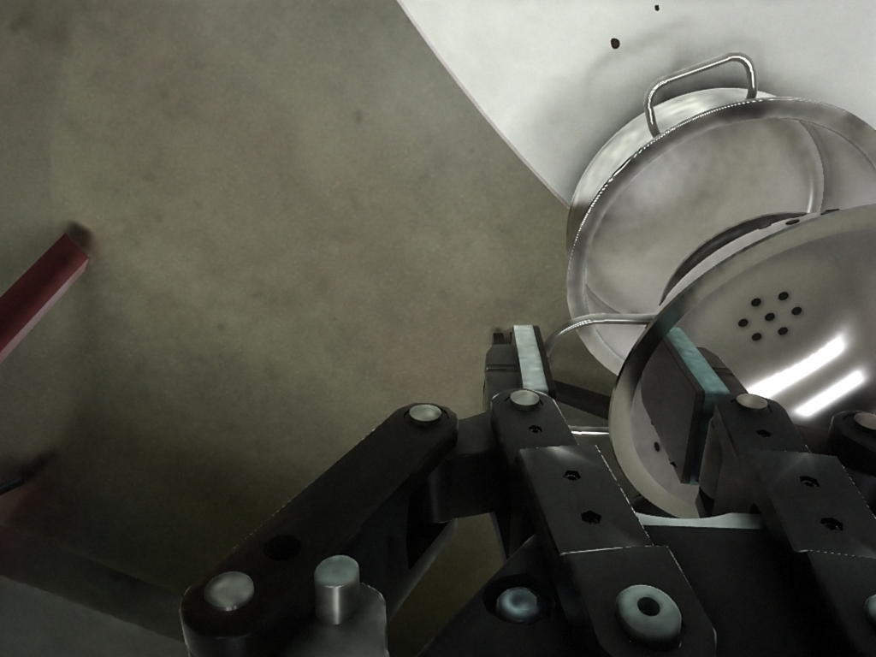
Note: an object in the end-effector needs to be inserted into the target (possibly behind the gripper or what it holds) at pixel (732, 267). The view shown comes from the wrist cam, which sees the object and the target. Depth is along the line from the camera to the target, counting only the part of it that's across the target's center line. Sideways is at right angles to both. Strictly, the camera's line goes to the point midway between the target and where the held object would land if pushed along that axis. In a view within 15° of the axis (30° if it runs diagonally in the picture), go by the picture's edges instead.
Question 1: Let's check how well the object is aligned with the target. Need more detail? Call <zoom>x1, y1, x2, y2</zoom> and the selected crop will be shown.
<zoom>436, 0, 876, 440</zoom>
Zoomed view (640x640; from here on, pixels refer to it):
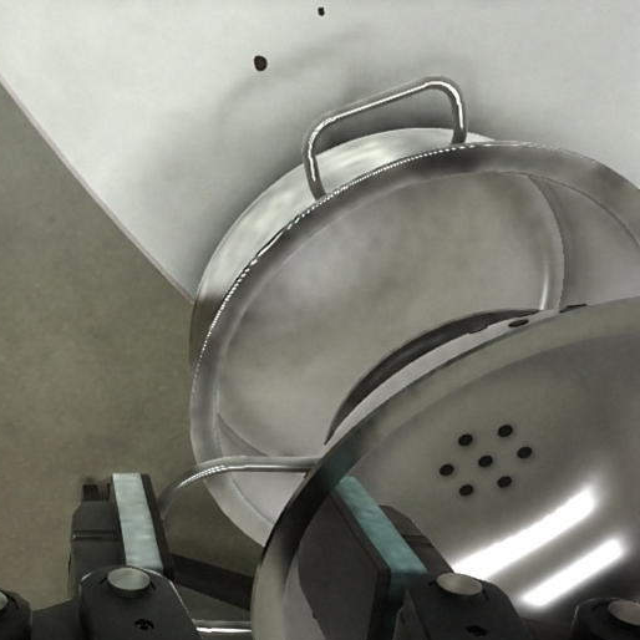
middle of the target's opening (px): [431, 389]
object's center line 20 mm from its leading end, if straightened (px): [518, 499]
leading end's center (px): [470, 440]

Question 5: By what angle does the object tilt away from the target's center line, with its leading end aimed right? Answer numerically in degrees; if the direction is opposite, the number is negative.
+2
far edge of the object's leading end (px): [537, 522]
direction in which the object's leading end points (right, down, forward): [0.00, -0.59, 0.81]
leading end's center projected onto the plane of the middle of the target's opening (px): [434, 395]
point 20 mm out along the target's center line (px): [472, 439]
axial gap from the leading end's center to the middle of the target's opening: 17.9 mm

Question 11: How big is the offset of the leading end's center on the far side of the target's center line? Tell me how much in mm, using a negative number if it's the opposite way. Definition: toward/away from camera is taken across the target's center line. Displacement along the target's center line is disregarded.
+1.7

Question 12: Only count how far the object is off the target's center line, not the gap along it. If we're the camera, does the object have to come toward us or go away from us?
toward us

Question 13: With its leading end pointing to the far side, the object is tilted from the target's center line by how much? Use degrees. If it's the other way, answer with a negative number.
-1
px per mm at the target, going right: 5.2
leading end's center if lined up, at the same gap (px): [467, 434]
